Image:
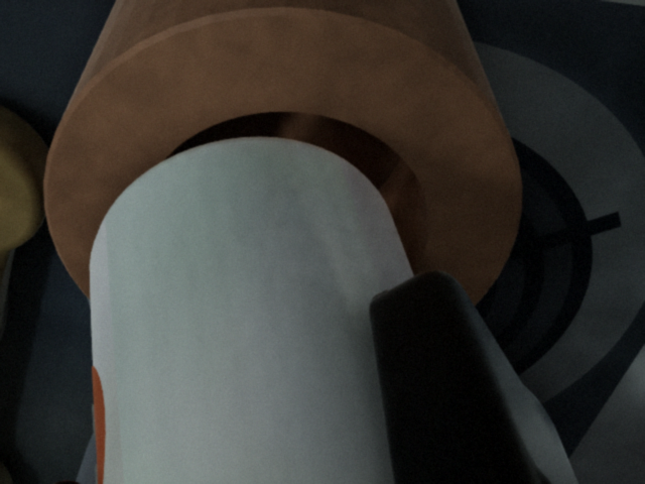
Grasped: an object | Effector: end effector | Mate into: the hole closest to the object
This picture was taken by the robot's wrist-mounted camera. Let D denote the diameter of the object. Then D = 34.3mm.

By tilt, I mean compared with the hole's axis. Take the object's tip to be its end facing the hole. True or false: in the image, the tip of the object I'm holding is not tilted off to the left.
False

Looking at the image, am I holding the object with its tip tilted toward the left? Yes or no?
Yes

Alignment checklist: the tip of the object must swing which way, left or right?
right

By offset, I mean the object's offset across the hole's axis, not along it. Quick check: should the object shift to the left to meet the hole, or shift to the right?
It should shift to the right.

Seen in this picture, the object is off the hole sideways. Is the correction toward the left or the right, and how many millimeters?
Toward the right, 5 mm

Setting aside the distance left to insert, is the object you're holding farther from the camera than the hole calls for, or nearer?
Nearer
